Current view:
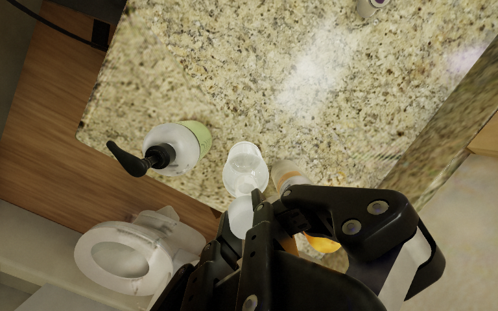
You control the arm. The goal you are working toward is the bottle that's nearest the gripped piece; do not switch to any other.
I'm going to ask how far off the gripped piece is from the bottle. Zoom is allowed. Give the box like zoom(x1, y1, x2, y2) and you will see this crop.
zoom(190, 160, 290, 260)
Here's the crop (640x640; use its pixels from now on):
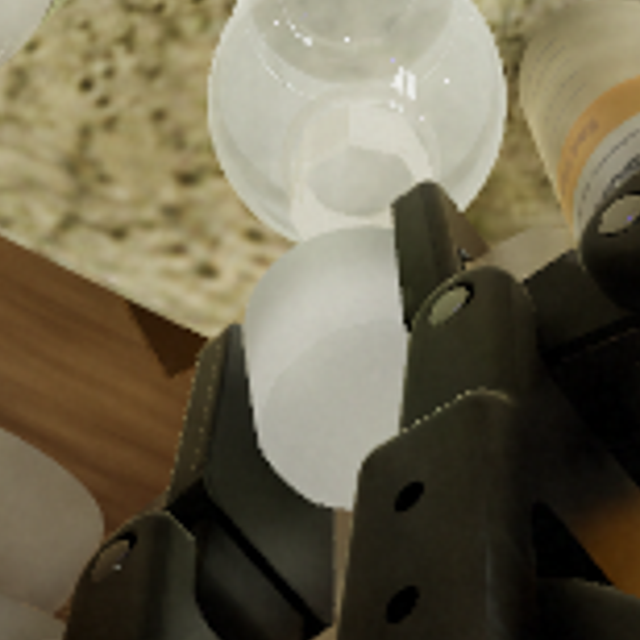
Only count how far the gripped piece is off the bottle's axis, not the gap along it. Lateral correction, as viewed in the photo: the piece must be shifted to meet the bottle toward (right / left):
Right
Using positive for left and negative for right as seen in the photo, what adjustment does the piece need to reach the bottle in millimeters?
-2.0 mm
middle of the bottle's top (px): (362, 205)
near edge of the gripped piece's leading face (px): (352, 225)
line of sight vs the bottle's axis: 25 degrees
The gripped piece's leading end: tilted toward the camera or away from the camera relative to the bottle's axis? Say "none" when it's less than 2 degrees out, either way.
toward
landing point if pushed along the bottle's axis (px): (350, 208)
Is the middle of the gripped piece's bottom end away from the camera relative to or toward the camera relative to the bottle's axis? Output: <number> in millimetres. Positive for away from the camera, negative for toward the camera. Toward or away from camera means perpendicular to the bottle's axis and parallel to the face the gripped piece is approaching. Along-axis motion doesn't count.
0.4
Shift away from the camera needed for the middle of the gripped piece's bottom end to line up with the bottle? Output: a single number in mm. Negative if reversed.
-0.4
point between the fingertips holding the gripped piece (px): (361, 315)
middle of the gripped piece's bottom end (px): (353, 319)
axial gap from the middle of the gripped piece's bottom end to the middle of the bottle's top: 33.7 mm
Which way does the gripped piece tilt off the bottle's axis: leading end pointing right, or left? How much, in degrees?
8 degrees left
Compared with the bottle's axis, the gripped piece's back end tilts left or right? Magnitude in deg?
8 degrees right
